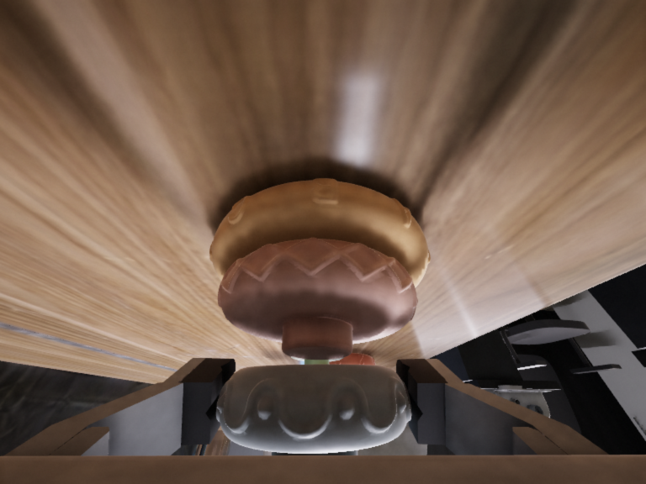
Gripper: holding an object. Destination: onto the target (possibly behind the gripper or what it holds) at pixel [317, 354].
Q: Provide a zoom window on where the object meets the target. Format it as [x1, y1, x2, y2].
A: [170, 204, 450, 484]
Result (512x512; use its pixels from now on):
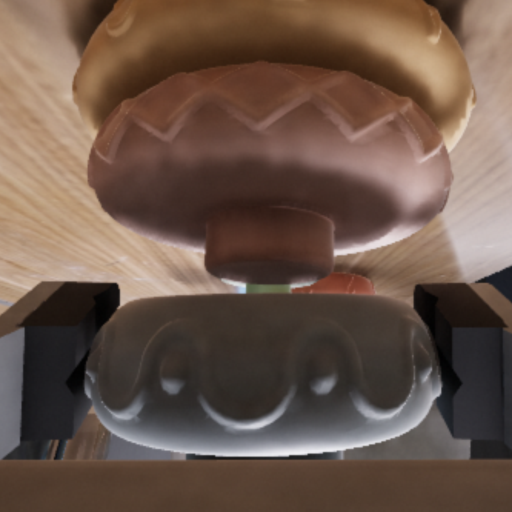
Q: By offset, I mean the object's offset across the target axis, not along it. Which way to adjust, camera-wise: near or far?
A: Near.
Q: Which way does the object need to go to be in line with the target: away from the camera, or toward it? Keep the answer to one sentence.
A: It needs to go toward the camera.
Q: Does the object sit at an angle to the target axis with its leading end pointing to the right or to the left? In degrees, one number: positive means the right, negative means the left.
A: -1
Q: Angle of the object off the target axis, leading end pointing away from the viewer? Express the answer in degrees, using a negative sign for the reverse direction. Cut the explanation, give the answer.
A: -5
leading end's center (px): x=266, y=299
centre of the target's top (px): x=269, y=274
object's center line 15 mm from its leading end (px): x=265, y=397
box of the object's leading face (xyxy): [120, 291, 408, 304]
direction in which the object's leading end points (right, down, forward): [-0.01, -0.83, 0.55]
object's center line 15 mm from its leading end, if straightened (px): x=263, y=398
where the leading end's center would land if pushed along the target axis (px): x=267, y=279
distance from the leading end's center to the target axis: 4.7 mm
